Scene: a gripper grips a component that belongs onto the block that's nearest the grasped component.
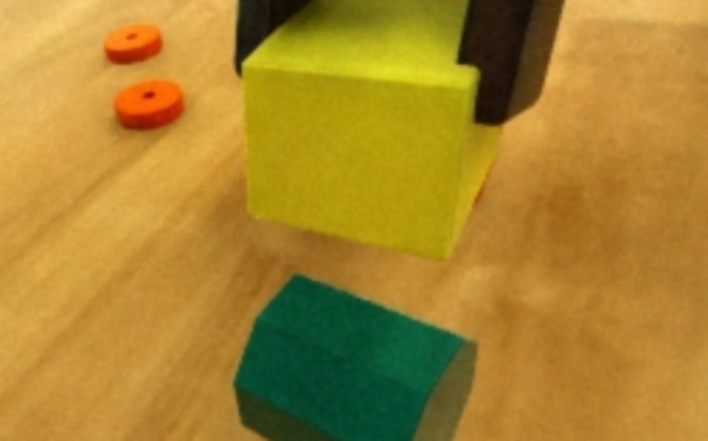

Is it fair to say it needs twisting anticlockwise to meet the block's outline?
No
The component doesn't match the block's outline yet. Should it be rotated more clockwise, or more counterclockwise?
It should be rotated more clockwise.
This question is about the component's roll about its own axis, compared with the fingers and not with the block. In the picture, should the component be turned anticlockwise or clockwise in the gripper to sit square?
clockwise
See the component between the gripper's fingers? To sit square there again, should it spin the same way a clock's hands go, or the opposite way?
It should spin the same way as a clock's hands, by 5.7°.
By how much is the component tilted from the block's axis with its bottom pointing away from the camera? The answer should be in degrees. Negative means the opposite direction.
0.2
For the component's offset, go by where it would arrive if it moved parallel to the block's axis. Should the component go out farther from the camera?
No
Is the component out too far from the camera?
Yes
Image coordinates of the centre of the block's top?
[353, 325]
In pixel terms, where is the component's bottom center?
[371, 188]
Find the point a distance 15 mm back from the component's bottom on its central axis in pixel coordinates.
[371, 115]
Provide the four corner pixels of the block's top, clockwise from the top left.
[296, 269], [465, 336], [426, 396], [253, 316]
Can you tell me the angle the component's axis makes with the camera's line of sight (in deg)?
52.9
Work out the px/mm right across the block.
5.1
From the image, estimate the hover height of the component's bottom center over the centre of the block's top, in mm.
32.8
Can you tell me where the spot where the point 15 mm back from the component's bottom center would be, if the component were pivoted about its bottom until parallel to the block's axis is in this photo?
[371, 115]
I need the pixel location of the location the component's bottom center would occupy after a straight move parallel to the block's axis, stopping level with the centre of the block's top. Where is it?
[370, 314]
